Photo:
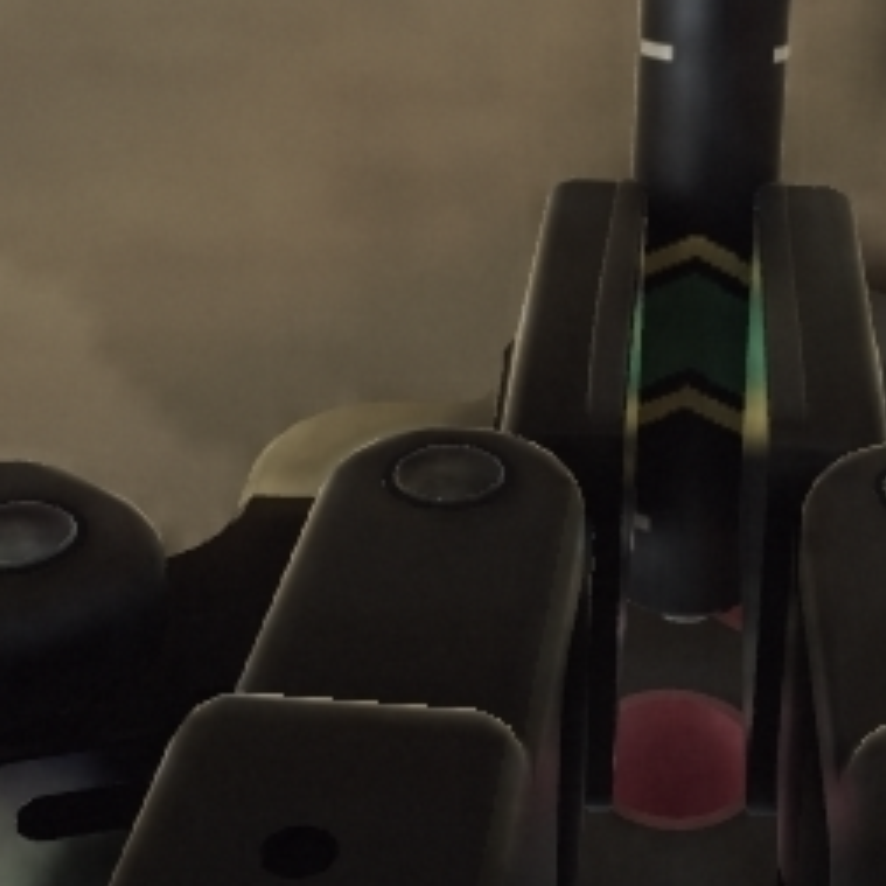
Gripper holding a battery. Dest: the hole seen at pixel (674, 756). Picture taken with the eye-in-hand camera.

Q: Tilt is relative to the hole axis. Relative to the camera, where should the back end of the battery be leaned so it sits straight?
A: Toward the camera
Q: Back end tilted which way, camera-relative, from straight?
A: Away from the camera.
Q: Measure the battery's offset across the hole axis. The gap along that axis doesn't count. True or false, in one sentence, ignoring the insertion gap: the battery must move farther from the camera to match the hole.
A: False, it must not move farther from the camera.
